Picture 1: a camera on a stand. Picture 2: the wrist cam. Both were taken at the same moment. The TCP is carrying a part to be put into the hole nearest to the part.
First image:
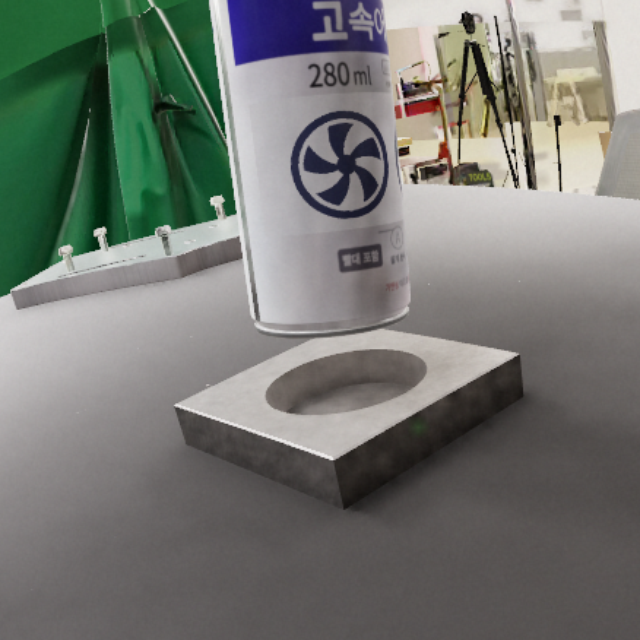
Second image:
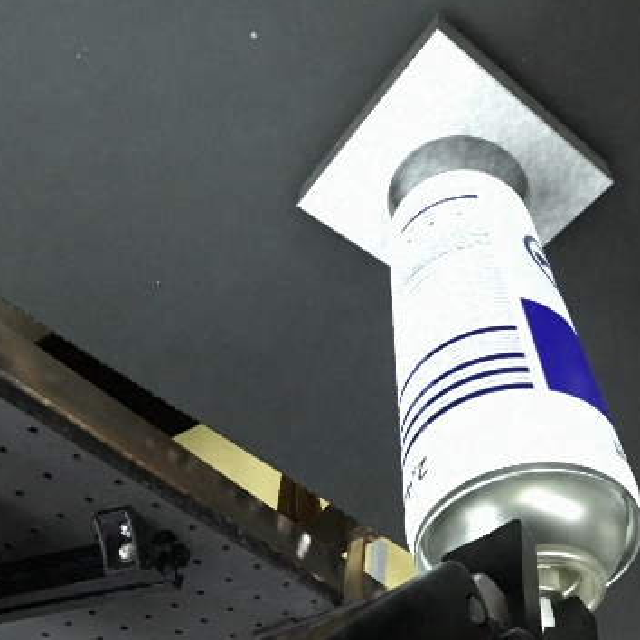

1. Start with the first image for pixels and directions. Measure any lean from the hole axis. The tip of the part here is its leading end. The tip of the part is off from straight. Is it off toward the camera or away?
toward

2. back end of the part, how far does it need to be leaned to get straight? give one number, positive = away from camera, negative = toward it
-4°

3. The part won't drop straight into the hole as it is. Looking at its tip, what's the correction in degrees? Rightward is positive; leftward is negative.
+5°

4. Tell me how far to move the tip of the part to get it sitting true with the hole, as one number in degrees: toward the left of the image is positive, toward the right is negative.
-5°

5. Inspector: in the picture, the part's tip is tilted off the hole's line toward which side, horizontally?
Left
